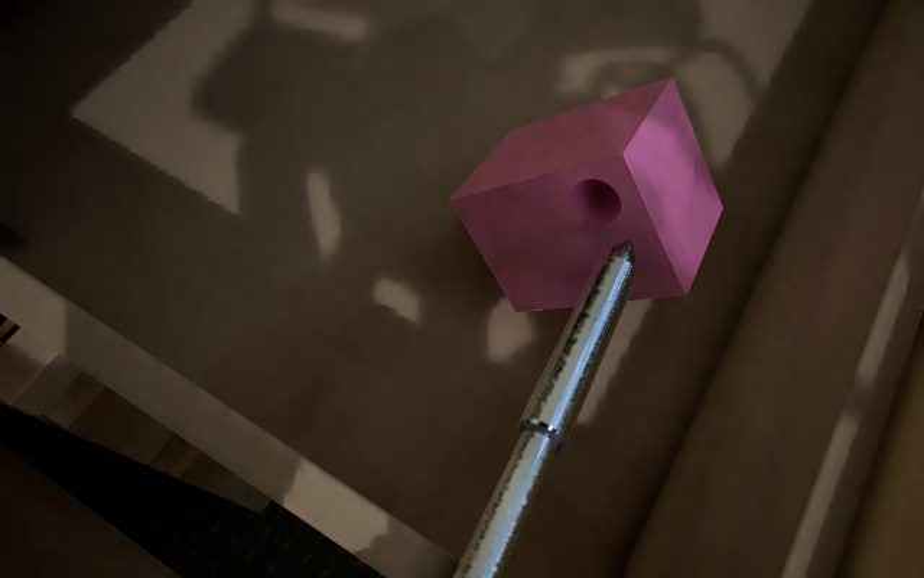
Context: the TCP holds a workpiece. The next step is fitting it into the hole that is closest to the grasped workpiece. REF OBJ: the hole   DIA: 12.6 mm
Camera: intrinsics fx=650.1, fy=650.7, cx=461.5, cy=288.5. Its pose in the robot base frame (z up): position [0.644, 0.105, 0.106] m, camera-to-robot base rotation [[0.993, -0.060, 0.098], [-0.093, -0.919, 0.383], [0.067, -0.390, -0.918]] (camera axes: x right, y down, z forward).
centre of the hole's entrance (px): (595, 202)
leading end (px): (630, 240)
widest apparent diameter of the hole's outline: 53 px
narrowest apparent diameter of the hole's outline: 42 px
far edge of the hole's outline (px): (585, 220)
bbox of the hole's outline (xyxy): [570, 179, 621, 223]
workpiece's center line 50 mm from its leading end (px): (555, 404)
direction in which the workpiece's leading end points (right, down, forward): [0.44, -0.66, 0.60]
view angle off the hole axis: 39°
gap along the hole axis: 3.9 mm
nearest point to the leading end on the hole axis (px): (589, 211)
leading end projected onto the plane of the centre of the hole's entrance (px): (635, 230)
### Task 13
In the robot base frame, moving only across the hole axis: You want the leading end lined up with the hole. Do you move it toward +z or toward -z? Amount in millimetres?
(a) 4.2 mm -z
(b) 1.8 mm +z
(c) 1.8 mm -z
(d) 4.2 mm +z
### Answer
b
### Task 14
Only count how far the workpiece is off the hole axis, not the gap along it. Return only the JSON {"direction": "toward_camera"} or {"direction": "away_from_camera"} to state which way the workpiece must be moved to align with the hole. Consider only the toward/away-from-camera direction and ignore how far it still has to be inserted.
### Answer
{"direction": "toward_camera"}
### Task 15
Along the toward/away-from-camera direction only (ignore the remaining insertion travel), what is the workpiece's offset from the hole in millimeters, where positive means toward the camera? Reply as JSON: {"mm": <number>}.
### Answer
{"mm": -1.8}
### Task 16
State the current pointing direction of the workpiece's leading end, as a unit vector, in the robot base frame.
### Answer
[0.54, 0.80, -0.27]
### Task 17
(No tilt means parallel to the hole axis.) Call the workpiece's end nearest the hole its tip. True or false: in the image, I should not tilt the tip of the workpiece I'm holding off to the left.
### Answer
True
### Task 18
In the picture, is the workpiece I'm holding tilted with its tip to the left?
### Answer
Yes
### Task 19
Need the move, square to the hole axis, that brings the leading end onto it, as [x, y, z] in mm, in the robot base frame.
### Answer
[-9.0, 7.3, 1.8]
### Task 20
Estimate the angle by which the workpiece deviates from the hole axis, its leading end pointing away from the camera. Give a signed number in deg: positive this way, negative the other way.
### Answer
-2
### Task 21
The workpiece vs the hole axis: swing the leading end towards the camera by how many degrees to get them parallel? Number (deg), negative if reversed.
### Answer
-2
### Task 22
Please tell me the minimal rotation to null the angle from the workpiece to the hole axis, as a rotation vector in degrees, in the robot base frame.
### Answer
[-2, 0, -3]
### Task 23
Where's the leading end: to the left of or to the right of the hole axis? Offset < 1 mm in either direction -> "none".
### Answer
right
